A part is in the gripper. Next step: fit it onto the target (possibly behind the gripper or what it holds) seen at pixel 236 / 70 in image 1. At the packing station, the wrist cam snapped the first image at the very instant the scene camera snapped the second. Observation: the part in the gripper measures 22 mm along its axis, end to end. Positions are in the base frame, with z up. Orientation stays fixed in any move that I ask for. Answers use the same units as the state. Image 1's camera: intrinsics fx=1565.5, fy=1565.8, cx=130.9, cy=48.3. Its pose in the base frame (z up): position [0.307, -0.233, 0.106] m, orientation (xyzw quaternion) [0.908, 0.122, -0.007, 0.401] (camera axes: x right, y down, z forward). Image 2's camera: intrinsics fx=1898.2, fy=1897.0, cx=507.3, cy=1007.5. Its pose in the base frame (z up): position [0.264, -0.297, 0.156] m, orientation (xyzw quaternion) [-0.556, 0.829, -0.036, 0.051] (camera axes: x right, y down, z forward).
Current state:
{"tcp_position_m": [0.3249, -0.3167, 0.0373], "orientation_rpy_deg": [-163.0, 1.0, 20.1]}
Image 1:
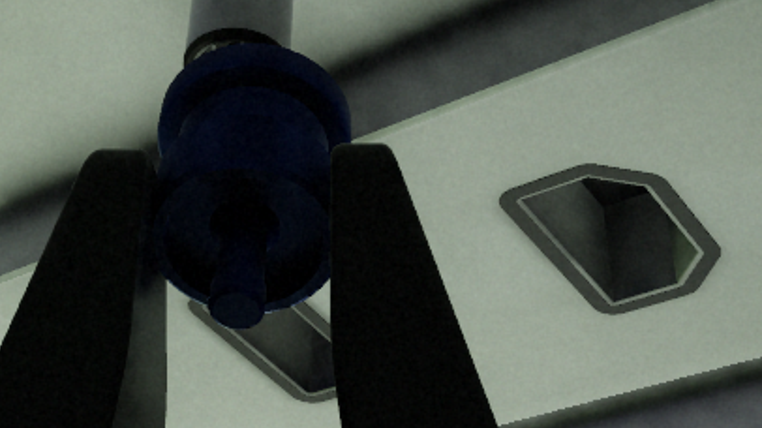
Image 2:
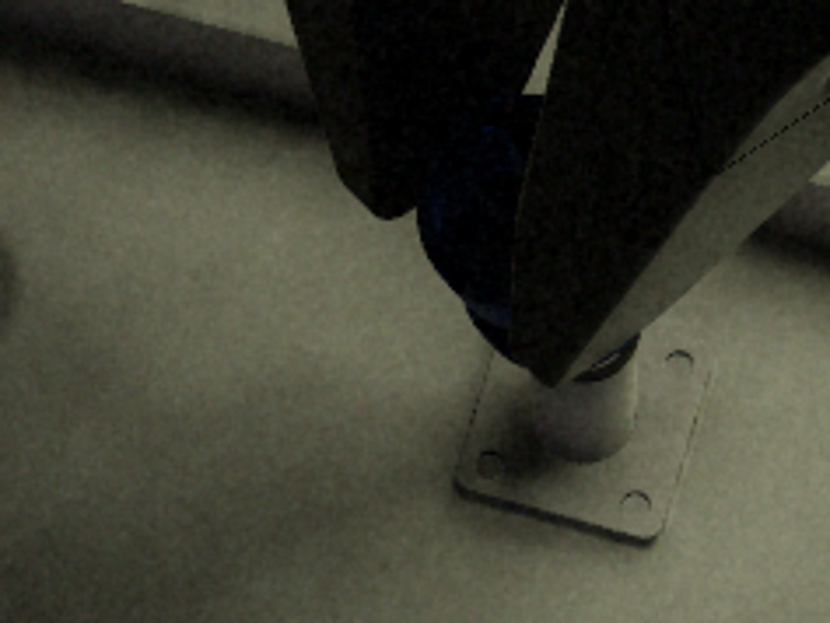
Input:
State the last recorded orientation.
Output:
[-163.0, 1.0, 20.1]
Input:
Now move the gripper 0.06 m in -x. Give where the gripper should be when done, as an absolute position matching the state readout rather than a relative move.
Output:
[0.2649, -0.3167, 0.0373]
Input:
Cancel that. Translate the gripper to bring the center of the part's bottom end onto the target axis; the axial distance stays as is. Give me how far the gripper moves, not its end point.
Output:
[-0.0017, -0.0006, 0.0000]
